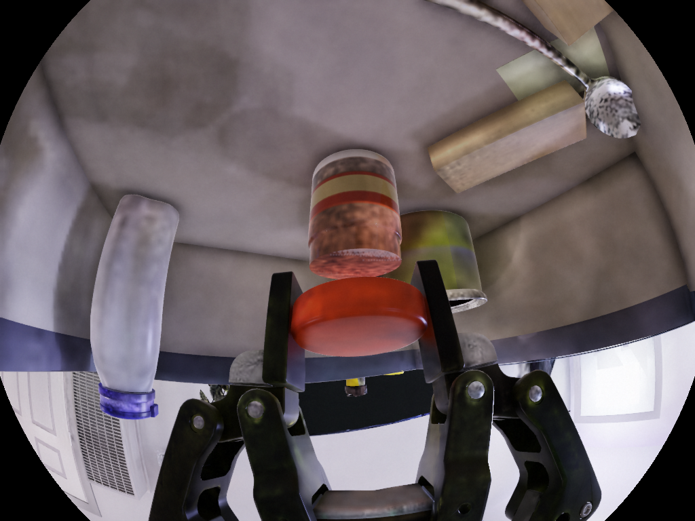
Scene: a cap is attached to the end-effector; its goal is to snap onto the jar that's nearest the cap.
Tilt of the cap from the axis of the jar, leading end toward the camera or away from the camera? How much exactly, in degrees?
Away, 16 deg
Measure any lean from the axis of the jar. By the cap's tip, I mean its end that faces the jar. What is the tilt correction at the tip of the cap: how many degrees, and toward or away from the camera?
16° toward the camera
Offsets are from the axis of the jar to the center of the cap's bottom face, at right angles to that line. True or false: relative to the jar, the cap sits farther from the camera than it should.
False
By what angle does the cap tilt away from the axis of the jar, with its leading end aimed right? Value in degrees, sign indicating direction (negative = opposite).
-1
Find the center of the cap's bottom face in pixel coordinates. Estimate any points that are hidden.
(358, 310)
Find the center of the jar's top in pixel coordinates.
(355, 266)
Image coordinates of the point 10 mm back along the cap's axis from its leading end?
(360, 339)
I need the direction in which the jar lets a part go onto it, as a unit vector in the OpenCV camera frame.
[-0.04, -0.94, 0.34]
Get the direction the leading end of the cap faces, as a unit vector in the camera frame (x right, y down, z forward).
[-0.04, -0.81, 0.59]
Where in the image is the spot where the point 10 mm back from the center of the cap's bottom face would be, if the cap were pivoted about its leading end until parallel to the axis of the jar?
(360, 341)
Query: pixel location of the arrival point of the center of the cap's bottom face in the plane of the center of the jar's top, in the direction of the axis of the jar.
(354, 248)
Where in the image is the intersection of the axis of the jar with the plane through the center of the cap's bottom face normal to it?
(358, 318)
